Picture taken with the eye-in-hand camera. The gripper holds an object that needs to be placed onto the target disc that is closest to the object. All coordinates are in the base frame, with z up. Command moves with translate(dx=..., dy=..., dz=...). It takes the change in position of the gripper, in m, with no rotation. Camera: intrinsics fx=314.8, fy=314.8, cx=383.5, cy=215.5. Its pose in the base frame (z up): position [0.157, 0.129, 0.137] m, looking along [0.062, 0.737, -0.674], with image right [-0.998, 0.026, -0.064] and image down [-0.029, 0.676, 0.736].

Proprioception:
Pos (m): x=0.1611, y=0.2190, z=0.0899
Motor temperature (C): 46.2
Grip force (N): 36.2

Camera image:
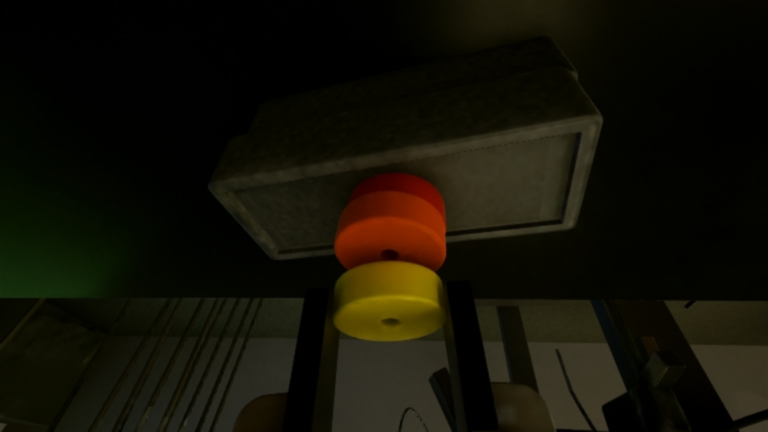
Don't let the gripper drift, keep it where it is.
translate(dx=0.0000, dy=0.0000, dz=0.0000)

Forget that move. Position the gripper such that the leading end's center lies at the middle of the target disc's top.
translate(dx=-0.0002, dy=-0.0111, dz=-0.0042)
